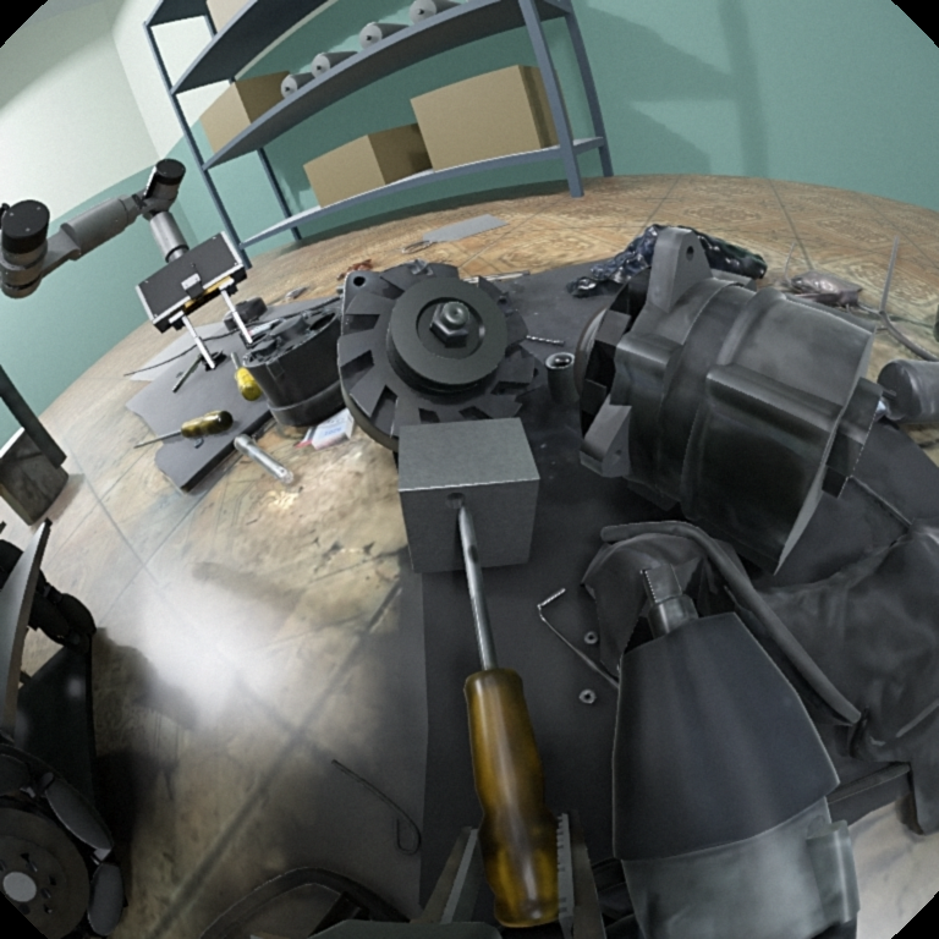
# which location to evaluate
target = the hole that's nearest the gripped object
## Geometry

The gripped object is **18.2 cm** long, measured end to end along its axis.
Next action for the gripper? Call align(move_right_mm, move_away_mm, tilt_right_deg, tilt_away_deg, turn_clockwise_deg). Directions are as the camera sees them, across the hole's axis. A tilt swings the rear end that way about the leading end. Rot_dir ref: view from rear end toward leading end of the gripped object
align(-3.1, -0.3, -1, -4, 0)
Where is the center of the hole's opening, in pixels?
[456, 500]
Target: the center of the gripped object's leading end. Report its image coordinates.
[462, 503]
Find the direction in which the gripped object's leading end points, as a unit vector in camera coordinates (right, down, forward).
[-0.13, -0.70, 0.70]
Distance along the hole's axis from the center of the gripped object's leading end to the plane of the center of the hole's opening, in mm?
2.1 mm
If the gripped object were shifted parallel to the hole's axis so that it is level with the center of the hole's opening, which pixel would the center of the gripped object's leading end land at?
[462, 500]
